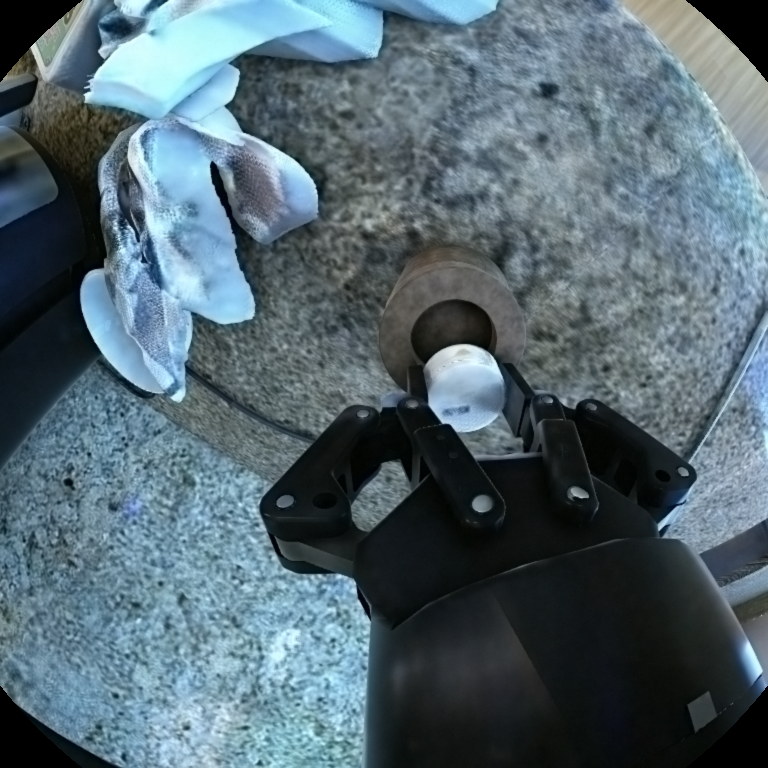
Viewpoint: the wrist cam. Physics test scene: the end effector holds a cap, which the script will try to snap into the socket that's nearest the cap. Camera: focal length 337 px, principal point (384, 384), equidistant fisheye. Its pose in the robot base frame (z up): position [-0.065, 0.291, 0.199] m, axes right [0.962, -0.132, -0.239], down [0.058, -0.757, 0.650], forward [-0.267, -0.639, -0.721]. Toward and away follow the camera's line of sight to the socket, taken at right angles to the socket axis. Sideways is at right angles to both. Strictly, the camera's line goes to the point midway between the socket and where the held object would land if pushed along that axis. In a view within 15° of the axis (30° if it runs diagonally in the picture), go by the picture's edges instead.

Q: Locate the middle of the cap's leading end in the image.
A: (460, 379)
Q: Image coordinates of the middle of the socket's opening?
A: (454, 342)
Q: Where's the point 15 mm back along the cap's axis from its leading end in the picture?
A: (465, 396)
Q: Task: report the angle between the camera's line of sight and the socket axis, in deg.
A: 21.4°
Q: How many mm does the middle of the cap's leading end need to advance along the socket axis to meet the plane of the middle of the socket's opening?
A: 2.6 mm
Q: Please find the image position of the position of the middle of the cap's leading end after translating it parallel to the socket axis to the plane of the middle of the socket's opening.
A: (459, 377)
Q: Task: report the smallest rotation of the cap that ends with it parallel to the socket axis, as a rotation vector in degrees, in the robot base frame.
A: [-6, -2, 2]
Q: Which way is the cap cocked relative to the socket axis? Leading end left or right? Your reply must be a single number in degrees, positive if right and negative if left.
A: -0.3
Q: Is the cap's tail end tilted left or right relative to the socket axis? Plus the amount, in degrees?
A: Right, 0.3°
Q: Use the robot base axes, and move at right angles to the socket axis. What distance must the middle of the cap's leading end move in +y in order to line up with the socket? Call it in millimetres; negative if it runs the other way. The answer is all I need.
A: +19.0
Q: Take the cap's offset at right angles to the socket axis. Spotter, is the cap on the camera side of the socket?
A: No
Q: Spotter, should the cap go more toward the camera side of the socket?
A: Yes
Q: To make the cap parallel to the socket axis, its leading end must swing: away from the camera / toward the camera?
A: Away
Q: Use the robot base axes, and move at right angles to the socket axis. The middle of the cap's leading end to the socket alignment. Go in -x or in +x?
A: -x
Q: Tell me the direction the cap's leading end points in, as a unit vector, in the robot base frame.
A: [-0.22, -0.13, -0.97]
